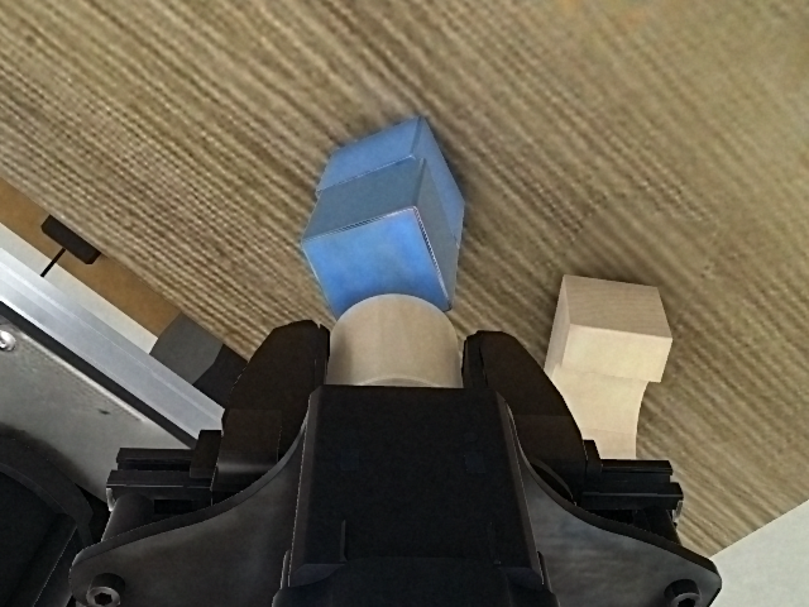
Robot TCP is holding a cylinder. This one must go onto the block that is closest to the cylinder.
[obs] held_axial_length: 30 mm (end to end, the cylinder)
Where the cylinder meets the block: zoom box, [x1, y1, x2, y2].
[240, 140, 570, 470]
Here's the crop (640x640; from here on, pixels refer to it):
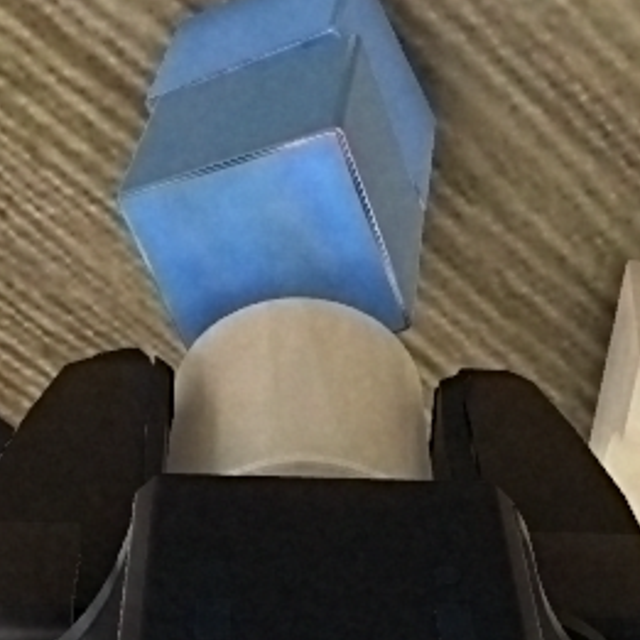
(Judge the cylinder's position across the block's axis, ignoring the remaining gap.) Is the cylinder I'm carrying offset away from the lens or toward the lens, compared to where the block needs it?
It's offset away from the lens.
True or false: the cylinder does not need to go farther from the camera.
True
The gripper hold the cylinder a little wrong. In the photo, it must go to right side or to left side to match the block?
Left side
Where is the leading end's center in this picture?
[297, 400]
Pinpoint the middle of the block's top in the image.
[266, 263]
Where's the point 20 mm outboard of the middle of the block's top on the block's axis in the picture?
[244, 350]
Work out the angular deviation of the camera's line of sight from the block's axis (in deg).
31°
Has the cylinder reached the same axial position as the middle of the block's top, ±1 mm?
no
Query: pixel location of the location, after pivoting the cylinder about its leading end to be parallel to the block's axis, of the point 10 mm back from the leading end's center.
[287, 450]
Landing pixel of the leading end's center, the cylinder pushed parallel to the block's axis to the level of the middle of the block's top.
[312, 325]
